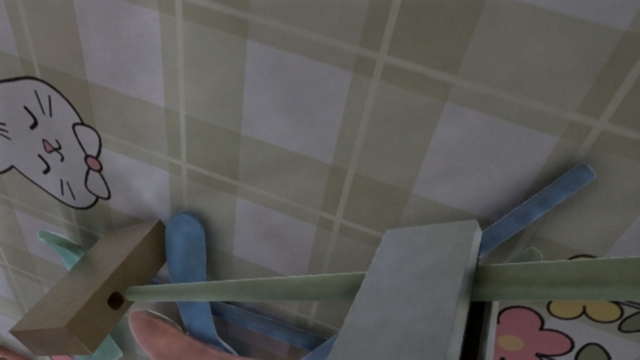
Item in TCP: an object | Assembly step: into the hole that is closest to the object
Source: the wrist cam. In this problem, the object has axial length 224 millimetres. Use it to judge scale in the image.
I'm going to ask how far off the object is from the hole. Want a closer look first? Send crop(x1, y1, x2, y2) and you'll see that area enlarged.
crop(80, 240, 180, 340)
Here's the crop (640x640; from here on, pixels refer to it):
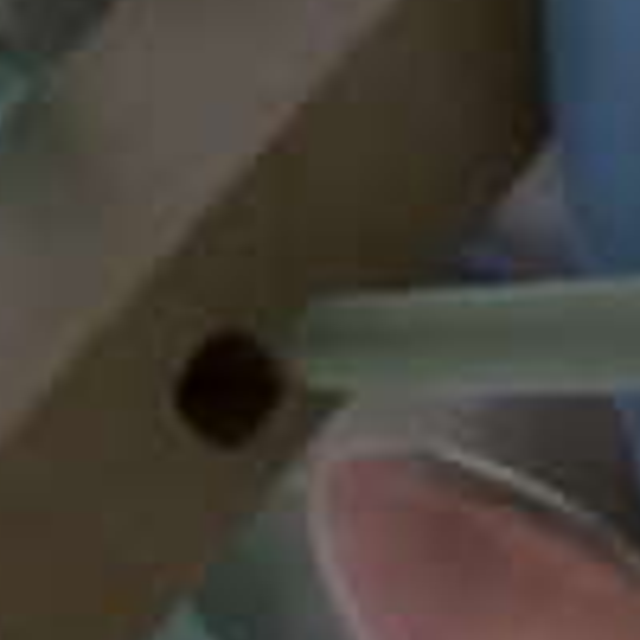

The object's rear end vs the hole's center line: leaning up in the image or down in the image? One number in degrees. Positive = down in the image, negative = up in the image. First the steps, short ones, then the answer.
Leading end at (315, 344)
20 mm back along its center line: (522, 338)
If it were straight, that would be at (536, 316)
The difference has a component of 20.1 px down in the image
At about 18.07 px/mm, that's 20.1 / 18.07 = 1.1 mm
Its rear end leans asin(1.1 / 20) = 3° that way, so its leading end points up in the image
Answer: 3

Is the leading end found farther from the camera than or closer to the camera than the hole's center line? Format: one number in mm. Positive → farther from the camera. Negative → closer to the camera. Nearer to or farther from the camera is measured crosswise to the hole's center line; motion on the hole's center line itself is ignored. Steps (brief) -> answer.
Leading end at (315, 344), hole at (229, 389)
Gap along the axis ≈ 5.2 mm
Pushed straight in, it lands at (261, 351)
Its miss has a component of 33.7 px farther from the camera
Scale that way ≈ 14.91 px/mm
Offset = 33.7 / 14.91 = 2.3 mm
Answer: 2.3

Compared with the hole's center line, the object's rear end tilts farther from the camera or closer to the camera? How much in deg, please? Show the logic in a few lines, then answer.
If it were straight, the object would be seen about 36° from end-on
It's seen about 33° from end-on
Its rear end leans 36 - 33 = 3° closer to the camera, so its leading end points farther from the camera
Answer: Closer, 3 deg
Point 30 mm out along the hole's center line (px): (562, 350)
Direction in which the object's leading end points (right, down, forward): [-0.81, 0.15, 0.56]
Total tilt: 4 deg
